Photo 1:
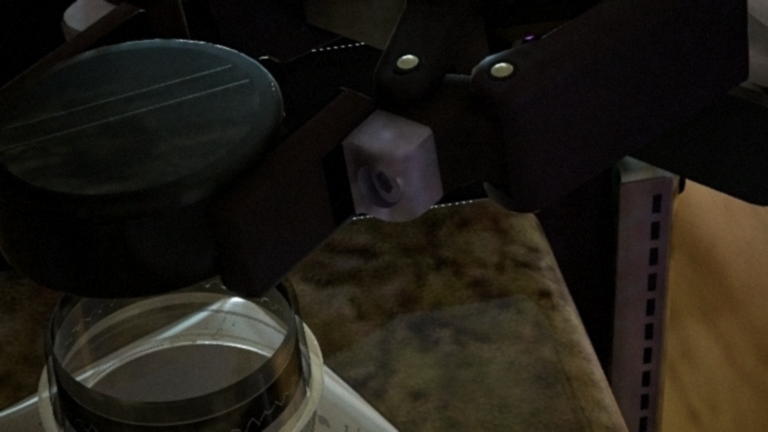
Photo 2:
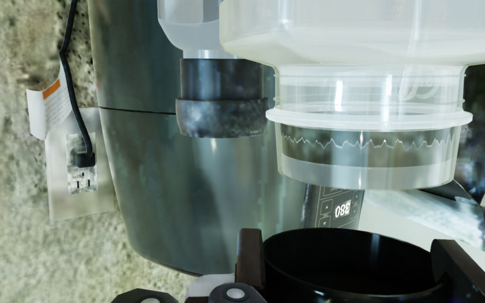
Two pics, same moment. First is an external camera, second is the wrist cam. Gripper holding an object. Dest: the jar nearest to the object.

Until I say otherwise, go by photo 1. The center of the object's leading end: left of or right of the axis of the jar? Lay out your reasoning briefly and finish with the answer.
Leading end at [147, 205], jar at [171, 317]
Gap along the axis ≈ 25.3 mm
Pushed straight on, it lands at [164, 310]
Its miss has a component of 6.1 px left
Scale that way ≈ 5.3 px/mm
Offset = 6.1 / 5.3 = 1.2 mm
=> left

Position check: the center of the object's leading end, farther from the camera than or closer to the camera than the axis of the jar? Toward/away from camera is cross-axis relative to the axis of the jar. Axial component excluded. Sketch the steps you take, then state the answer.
Photo 1: leading end at [147, 205], jar at [171, 317]
Photo 2: leading end at [351, 256], jar at [363, 171]
Let g be the gap along the axis, d the offset away from photo 1's camera, and s the offset to the right in photo 1
s ≈ -1.2 mm
In photo 1 it looks 20.7 mm out along the axis: 0.76 g + 0.65 d = 20.7
In photo 2 it looks 25.1 mm out along the axis: 0.98 g + 0.15 d + 0.12 s = 25.1
Solving: g = 25.4 mm, d = 2.1 mm
=> farther

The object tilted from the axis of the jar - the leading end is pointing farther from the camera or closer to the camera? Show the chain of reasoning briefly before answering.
Leading end at [147, 205]
10 mm back along its center line: [137, 160]
If it were straight, that would be at [140, 161]
The difference has a component of 1.5 px farther from the camera
At about 3.27 px/mm, that's 1.5 / 3.27 = 0.5 mm
Its back end leans asin(0.5 / 10) = 3° that way, so its leading end points closer to the camera
=> closer

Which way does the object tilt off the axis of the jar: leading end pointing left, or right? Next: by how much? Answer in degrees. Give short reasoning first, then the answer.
Leading end at [147, 205]
10 mm back along its center line: [137, 160]
If it were straight, that would be at [140, 161]
The difference has a component of 2.7 px left
At about 5.65 px/mm, that's 2.7 / 5.65 = 0.5 mm
Its back end leans asin(0.5 / 10) = 3° that way, so its leading end points right
=> 3 degrees right

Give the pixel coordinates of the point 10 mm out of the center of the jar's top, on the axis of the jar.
[165, 277]

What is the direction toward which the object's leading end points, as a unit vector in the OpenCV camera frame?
[0.10, 0.80, 0.59]

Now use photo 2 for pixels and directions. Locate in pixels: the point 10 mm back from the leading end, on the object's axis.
[348, 288]

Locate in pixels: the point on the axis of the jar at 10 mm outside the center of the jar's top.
[361, 205]

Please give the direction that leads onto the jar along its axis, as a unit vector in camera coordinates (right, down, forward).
[0.00, -0.99, -0.16]

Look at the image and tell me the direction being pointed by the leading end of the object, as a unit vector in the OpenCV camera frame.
[0.06, -0.98, -0.17]

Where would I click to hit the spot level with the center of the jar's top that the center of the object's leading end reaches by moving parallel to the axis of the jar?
[354, 171]
